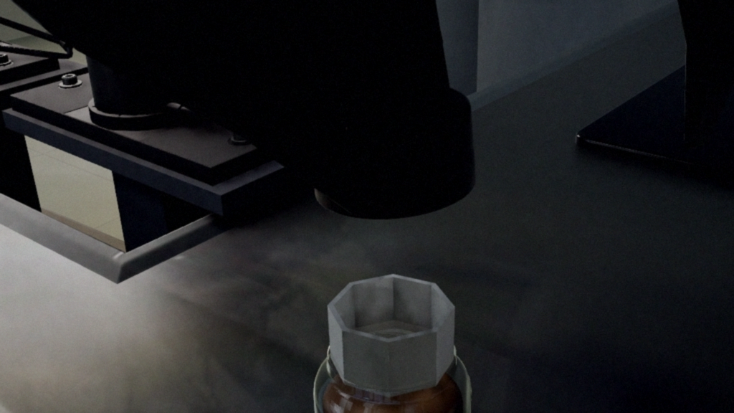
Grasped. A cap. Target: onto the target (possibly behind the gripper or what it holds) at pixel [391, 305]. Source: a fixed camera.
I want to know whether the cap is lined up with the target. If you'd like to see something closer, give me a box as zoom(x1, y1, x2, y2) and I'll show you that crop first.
zoom(200, 0, 580, 380)
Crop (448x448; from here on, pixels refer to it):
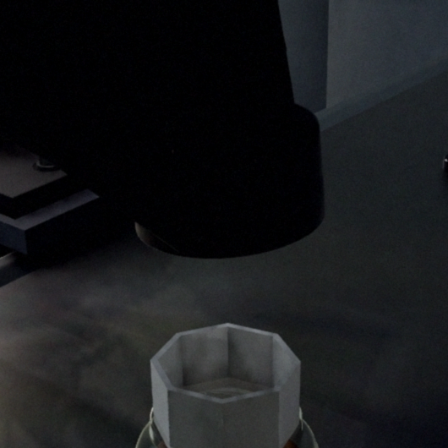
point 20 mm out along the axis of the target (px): (223,275)
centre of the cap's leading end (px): (230,219)
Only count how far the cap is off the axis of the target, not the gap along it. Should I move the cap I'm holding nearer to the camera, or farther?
I should move it farther.
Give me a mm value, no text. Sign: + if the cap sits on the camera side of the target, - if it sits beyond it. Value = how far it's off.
1.4
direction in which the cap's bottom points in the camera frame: [0.10, 0.91, 0.40]
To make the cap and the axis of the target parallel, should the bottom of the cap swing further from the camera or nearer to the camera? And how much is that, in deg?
further, 1.8°
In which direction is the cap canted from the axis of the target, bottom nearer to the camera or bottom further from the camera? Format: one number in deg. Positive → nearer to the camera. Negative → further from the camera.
1.8
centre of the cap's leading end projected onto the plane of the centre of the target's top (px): (233,363)
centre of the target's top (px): (225,360)
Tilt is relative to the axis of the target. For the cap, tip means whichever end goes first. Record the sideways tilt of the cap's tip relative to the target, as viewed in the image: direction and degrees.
Right, 4.2°
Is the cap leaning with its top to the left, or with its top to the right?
Top to the left
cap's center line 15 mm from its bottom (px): (223,145)
